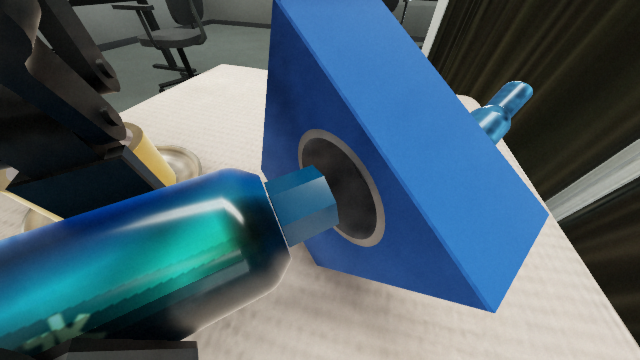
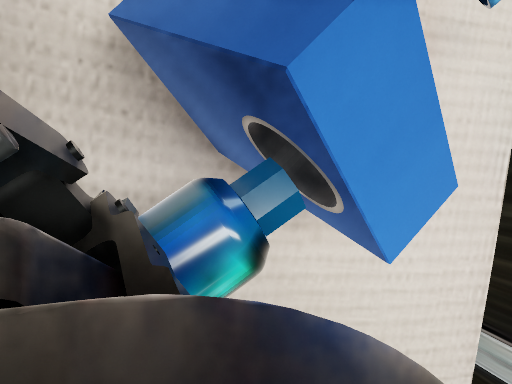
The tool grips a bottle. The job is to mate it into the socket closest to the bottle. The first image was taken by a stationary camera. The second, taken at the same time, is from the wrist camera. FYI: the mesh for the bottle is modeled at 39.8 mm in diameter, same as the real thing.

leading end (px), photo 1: (322, 195)
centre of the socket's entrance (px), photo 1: (332, 190)
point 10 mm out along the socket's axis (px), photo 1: (311, 203)
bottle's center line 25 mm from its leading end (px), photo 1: (253, 225)
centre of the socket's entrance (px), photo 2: (290, 166)
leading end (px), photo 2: (286, 184)
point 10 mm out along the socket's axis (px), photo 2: (272, 185)
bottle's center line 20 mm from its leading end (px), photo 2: (240, 216)
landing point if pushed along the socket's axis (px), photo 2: (298, 170)
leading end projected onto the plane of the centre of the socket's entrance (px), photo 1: (337, 187)

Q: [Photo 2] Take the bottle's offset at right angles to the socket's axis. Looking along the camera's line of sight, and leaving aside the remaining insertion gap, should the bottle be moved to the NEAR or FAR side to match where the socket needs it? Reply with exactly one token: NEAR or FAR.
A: FAR

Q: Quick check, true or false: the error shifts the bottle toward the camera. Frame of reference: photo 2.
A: True
